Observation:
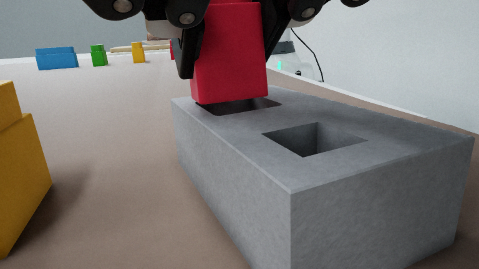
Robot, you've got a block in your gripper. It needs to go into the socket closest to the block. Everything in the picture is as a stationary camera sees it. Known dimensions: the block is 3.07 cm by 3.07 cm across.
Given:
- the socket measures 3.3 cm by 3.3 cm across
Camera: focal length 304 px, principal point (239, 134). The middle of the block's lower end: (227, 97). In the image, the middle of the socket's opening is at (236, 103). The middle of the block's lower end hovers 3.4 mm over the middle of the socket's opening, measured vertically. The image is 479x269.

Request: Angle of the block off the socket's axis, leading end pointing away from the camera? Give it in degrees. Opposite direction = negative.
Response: -5
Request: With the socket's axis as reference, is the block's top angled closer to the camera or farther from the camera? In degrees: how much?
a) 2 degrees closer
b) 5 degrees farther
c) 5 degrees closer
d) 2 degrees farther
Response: b
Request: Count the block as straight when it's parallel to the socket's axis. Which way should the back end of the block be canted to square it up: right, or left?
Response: It should be canted right.
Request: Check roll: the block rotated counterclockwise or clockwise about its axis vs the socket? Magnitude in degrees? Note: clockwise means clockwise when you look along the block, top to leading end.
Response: clockwise, 8 degrees
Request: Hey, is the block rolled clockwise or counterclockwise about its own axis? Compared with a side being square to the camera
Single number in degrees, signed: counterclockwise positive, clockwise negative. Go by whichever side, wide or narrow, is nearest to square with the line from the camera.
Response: 13
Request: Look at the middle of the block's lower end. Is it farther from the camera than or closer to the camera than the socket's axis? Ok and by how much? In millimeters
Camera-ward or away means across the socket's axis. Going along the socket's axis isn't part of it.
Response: closer, 1.0 mm
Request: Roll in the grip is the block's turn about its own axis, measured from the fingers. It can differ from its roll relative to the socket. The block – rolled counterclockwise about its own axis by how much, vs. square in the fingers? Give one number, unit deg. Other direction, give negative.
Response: -4
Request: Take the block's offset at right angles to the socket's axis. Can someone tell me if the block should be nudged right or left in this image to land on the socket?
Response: It should be nudged right.
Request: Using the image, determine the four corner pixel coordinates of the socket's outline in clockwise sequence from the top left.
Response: (193, 102), (251, 93), (285, 104), (216, 116)
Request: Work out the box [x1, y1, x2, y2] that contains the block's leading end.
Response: [191, 91, 270, 105]
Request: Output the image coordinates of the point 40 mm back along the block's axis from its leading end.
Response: (218, 6)
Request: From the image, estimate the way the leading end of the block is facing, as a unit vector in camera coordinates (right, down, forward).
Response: [0.09, 0.97, 0.23]
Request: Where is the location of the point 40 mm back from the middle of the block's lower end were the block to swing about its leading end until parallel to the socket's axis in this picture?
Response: (221, 4)
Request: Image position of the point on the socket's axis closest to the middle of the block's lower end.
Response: (236, 96)
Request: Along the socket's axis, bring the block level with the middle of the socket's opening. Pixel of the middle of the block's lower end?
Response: (228, 104)
